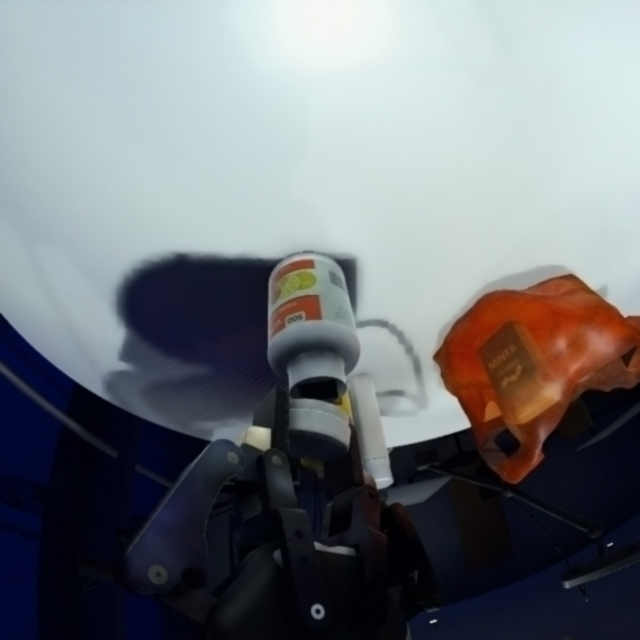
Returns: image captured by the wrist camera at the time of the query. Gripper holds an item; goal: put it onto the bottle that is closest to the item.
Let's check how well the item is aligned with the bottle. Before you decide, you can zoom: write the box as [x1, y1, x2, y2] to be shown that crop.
[240, 370, 360, 490]
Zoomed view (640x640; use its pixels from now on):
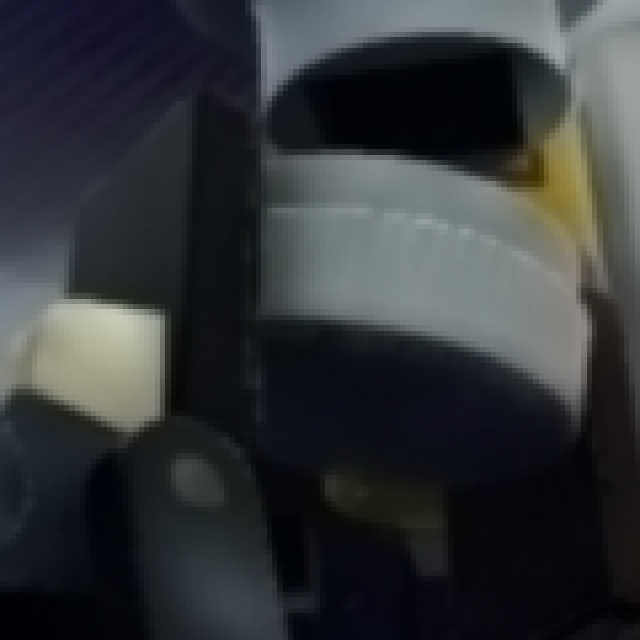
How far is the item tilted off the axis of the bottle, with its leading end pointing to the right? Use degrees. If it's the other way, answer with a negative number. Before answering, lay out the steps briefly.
Leading end at (390, 252)
10 mm back along its center line: (374, 345)
If it were straight, that would be at (400, 348)
The difference has a component of 25.0 px to the left
At about 10.82 px/mm, that's 25.0 / 10.82 = 2.3 mm
Its rear end leans asin(2.3 / 10) = 13° that way, so its leading end points to the right
So: 13
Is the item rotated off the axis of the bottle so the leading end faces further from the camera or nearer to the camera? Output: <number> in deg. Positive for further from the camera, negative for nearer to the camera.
3
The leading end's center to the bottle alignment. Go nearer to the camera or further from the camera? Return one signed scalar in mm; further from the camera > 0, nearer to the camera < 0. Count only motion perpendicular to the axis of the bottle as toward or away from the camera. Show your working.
Leading end at (390, 252), bottle at (418, 115)
Gap along the axis ≈ 18.0 mm
Pushed straight on, it lands at (375, 92)
Its miss has a component of 26.9 px nearer to the camera
Scale that way ≈ 4.84 px/mm
Offset = 26.9 / 4.84 = 5.6 mm
So: 5.6
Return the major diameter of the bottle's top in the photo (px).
309
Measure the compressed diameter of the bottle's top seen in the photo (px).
150
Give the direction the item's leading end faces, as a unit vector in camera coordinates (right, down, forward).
[0.14, -0.70, 0.70]
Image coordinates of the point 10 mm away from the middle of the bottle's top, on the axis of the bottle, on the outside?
(427, 200)
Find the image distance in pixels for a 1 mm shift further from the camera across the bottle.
4.7
